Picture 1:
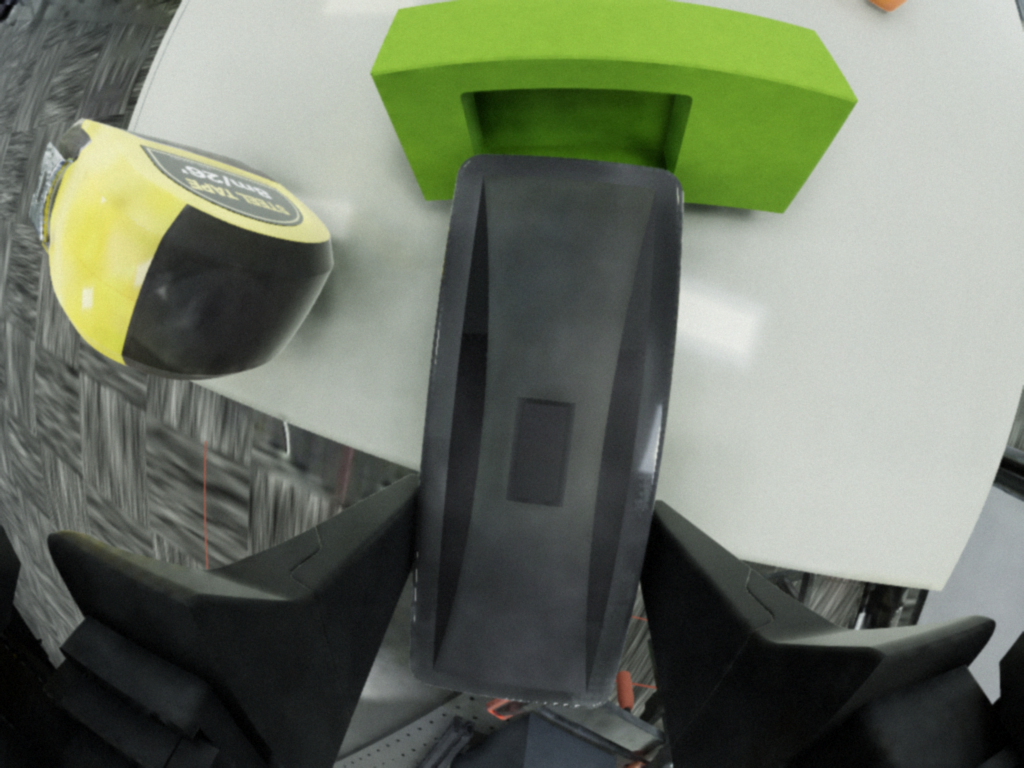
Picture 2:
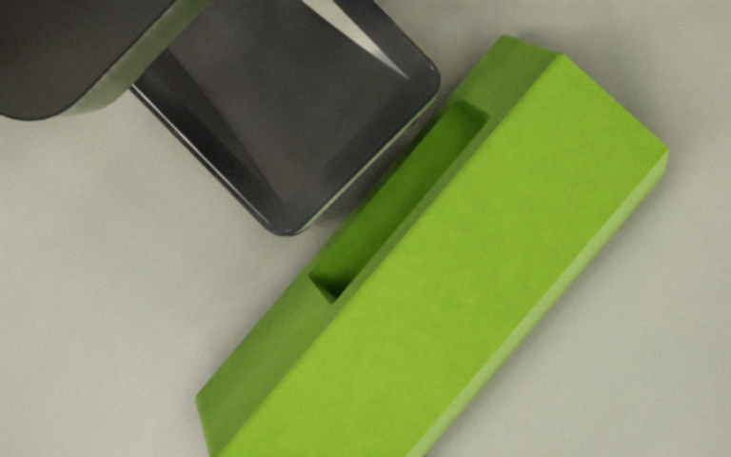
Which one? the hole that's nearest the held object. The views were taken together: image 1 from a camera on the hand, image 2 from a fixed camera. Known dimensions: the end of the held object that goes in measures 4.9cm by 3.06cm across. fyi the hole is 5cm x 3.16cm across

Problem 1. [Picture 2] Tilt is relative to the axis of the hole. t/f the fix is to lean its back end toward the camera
true
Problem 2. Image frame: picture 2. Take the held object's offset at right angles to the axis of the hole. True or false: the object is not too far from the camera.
False
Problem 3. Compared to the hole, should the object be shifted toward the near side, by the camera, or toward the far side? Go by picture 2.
Toward the near side, 9 mm.
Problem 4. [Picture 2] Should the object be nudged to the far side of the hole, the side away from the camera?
No
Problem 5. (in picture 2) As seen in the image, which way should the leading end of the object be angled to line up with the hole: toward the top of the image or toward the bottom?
top
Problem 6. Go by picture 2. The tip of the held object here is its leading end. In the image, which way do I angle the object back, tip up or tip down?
Tip up
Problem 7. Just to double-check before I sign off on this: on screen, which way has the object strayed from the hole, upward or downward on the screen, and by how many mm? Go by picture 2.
Upward, 1 mm
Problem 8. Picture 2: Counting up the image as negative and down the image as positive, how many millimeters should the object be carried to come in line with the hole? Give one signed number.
+1 mm
